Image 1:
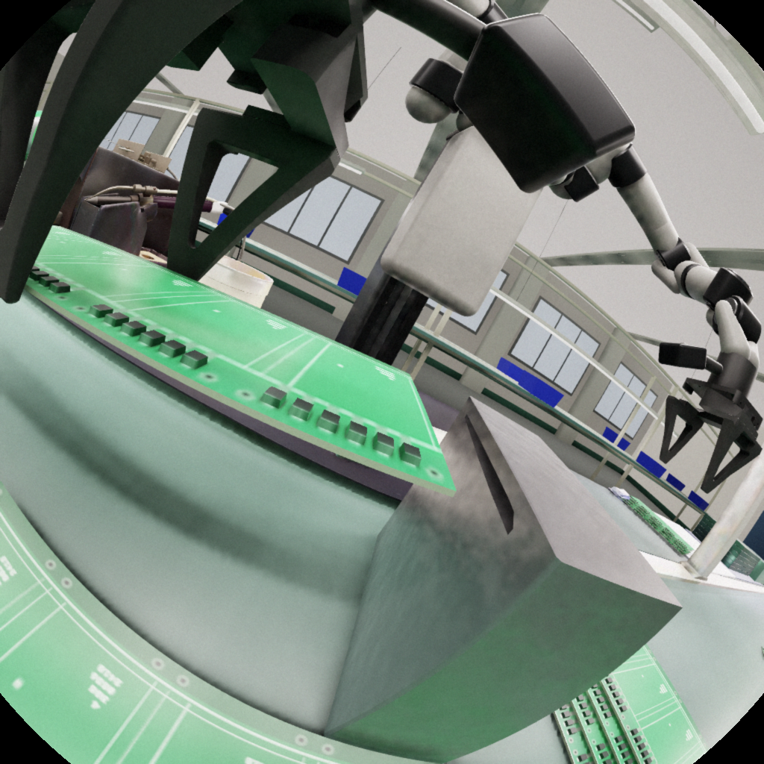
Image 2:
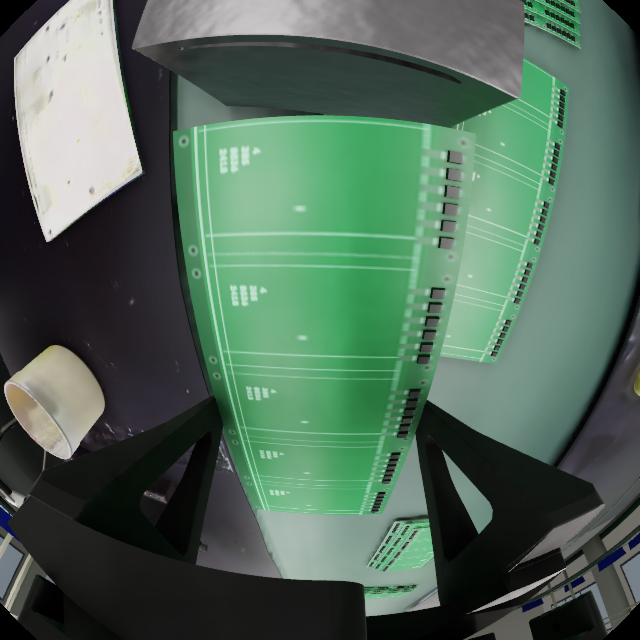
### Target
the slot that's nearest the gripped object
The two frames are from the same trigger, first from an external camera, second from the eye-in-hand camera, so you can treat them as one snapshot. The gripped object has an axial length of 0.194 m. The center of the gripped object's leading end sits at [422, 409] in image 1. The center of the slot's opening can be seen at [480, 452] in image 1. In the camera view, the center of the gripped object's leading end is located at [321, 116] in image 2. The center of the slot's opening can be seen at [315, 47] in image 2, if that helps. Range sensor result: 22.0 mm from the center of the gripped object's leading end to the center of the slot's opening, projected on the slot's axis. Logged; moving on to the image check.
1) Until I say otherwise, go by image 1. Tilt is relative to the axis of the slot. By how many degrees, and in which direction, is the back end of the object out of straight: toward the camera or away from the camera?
8°, toward the camera
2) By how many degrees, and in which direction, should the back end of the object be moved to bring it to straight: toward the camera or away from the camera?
8°, away from the camera
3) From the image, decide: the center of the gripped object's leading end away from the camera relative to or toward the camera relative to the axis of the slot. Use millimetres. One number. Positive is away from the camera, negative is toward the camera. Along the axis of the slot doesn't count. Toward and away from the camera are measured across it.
-7
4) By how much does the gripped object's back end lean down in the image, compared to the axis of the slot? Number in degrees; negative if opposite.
+6
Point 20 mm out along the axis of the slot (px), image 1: [421, 420]
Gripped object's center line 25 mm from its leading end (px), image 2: [320, 210]
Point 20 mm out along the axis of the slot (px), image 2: [302, 110]
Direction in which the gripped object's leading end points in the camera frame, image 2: [0.01, -0.87, -0.49]
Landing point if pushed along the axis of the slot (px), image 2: [337, 43]
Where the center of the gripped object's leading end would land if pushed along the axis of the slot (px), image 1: [491, 448]
